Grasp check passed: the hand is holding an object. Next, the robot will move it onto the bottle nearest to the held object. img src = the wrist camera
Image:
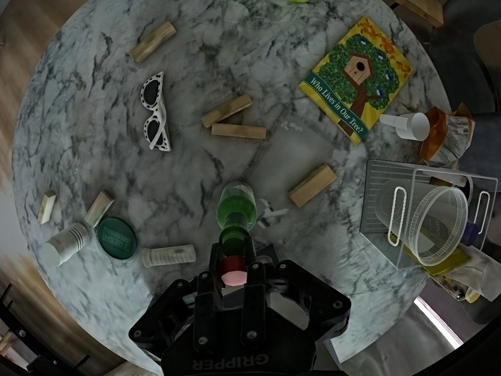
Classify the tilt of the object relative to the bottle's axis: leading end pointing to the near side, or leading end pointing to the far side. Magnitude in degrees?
near side, 23°

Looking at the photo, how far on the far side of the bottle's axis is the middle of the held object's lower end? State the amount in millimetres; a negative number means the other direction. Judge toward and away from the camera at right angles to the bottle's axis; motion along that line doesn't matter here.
10.3

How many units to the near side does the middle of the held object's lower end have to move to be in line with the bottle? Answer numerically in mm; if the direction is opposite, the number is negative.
10.3

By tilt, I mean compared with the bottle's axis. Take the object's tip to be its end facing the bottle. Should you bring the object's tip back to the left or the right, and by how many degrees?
The right, 7°

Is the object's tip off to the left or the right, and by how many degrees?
The left, 7°

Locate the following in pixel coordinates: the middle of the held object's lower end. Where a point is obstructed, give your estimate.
(234, 263)

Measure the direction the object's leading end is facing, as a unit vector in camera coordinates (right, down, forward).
[-0.12, -0.59, 0.80]

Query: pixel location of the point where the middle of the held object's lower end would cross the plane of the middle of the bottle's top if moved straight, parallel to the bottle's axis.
(234, 259)
